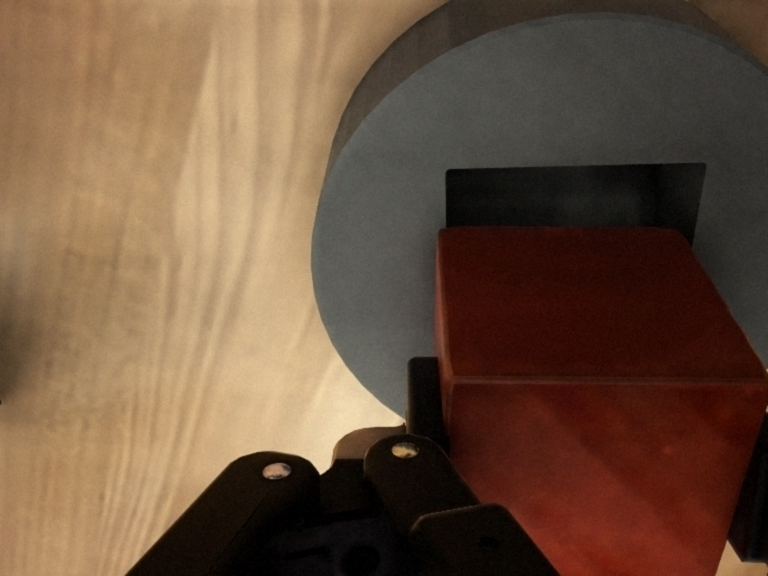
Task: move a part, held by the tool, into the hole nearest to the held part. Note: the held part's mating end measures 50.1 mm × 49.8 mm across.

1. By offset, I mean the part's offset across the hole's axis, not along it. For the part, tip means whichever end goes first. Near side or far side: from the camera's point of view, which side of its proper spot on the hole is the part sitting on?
Far side
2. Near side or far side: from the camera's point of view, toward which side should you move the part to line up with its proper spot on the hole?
Near side
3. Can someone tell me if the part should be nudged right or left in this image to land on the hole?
It should be nudged right.
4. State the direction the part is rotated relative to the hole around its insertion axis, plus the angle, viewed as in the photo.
clockwise, 2°
